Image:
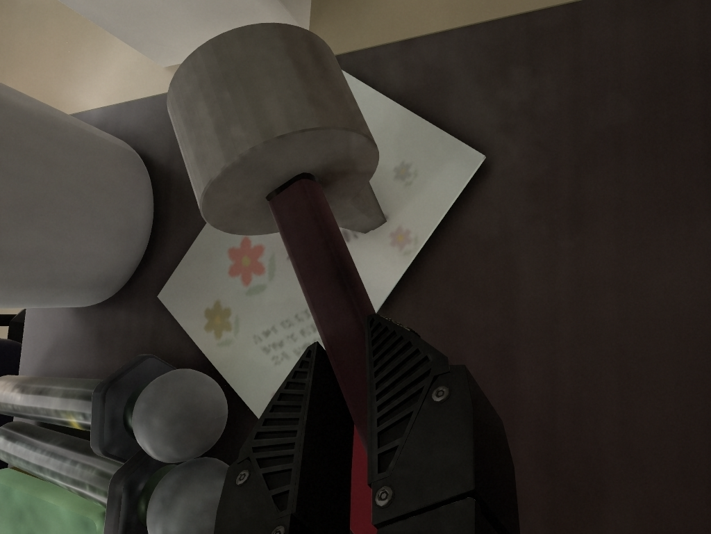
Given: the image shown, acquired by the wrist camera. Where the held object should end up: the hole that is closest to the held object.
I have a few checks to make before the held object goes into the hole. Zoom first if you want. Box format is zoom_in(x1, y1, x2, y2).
zoom_in(160, 100, 410, 350)
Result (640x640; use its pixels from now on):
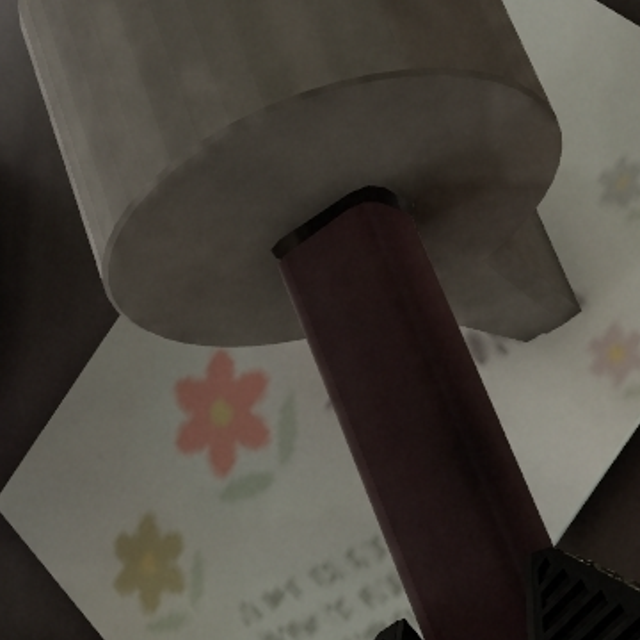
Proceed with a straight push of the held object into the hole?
No. Turn the held object 4.6° clockwise, as seen from its tail end. Then push it straight in.
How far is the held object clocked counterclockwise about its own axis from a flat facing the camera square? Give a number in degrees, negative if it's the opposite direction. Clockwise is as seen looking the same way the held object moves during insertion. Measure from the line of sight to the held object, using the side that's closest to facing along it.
28.7
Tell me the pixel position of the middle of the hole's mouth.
[344, 230]
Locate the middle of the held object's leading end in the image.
[346, 242]
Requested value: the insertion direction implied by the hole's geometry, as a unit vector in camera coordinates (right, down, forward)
[-0.37, -0.89, 0.28]
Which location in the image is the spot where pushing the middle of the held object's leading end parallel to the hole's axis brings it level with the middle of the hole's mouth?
[341, 230]
